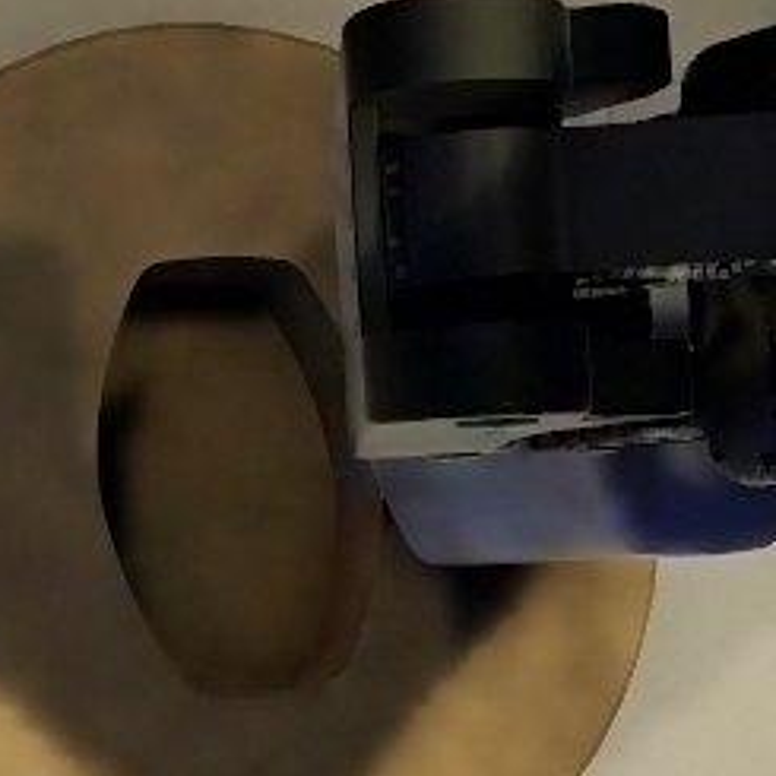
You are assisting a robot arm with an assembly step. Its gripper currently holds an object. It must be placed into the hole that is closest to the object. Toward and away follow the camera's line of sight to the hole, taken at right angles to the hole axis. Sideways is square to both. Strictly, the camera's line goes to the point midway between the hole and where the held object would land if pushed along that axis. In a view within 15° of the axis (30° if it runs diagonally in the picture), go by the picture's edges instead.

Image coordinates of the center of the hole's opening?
(241, 471)
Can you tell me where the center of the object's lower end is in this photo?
(464, 363)
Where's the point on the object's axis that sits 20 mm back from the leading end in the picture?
(564, 344)
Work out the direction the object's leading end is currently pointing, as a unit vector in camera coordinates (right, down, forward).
[-0.33, 0.08, 0.94]
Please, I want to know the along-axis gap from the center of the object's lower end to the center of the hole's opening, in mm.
5.0
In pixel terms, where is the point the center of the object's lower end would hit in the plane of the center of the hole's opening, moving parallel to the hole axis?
(444, 372)
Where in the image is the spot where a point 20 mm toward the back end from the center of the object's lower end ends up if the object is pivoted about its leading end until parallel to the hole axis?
(552, 324)
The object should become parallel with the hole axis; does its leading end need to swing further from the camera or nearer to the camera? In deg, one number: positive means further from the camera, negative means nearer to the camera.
1
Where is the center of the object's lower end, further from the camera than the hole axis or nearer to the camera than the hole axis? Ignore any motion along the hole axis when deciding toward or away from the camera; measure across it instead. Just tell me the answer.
Further
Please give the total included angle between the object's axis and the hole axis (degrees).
7
